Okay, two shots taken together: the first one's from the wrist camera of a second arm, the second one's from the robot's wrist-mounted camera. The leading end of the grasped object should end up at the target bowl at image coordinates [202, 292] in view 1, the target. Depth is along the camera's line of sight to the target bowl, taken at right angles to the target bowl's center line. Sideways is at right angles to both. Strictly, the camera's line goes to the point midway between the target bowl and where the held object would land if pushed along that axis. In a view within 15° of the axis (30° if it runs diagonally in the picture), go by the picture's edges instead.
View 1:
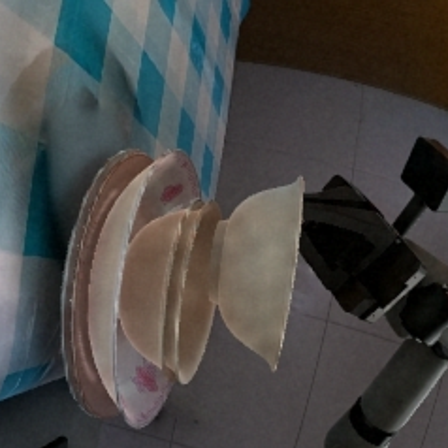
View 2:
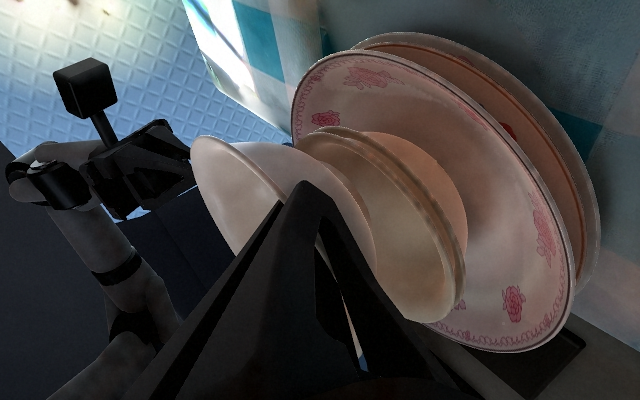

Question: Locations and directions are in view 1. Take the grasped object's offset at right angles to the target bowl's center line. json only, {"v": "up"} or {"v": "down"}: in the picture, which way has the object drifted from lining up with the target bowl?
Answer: {"v": "up"}
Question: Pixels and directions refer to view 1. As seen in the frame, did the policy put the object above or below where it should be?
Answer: Above
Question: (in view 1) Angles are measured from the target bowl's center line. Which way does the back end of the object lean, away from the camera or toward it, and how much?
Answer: Away from the camera, 3 degrees.
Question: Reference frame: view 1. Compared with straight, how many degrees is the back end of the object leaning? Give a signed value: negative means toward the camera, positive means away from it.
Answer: +3°
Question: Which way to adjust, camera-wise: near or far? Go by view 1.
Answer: Far.
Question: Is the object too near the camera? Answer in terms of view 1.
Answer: Yes
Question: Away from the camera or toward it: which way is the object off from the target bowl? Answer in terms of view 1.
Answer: toward
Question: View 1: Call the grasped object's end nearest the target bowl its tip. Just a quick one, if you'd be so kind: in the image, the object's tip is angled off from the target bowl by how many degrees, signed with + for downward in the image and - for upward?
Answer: +2°
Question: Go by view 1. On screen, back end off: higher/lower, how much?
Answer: Higher, 2°
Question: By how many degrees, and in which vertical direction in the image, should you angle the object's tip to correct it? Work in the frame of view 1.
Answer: 2° up
